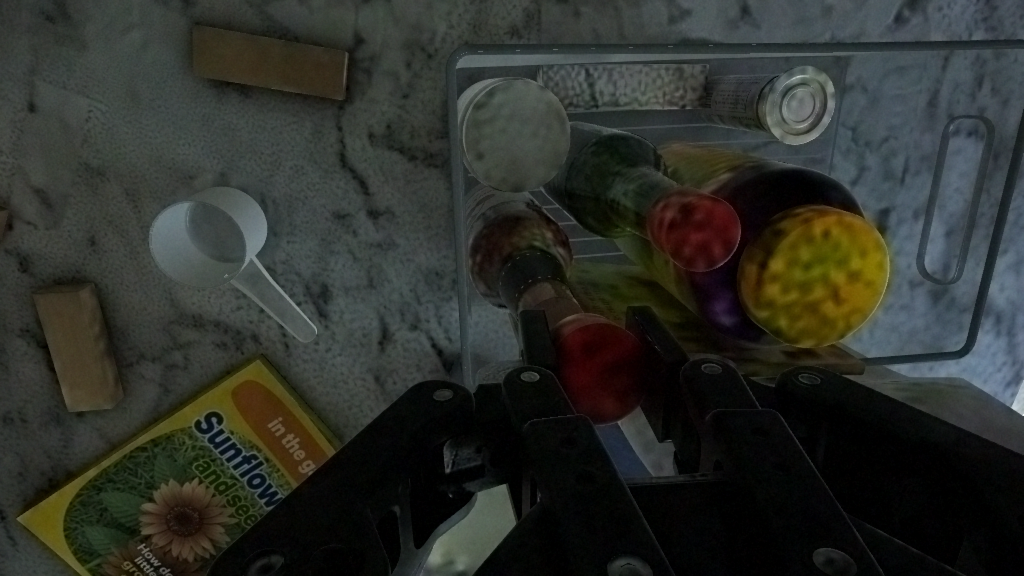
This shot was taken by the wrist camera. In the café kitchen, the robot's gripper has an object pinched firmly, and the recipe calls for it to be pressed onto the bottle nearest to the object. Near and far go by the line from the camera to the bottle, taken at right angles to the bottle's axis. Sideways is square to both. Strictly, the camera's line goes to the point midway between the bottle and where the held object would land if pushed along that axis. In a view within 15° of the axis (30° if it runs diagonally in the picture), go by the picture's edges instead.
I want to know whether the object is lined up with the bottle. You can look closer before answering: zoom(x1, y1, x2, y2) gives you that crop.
zoom(470, 170, 730, 430)
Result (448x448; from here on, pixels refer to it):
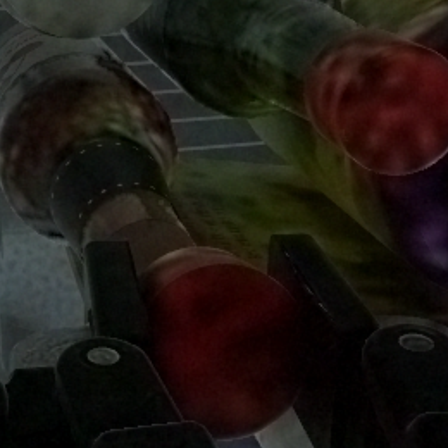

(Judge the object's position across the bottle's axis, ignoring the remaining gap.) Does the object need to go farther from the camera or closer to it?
Farther from the camera, by 3.3 mm.

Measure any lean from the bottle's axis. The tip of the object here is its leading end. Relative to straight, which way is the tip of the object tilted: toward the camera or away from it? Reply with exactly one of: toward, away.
away

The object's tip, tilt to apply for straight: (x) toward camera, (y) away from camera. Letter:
x
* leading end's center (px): x=198, y=325
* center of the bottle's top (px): x=147, y=270
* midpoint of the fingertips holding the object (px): x=192, y=287
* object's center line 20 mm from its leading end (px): x=224, y=347
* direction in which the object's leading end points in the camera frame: [-0.06, -0.04, 1.00]
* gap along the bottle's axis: 3.44 cm
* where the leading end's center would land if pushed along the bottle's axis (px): x=154, y=249
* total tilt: 17°
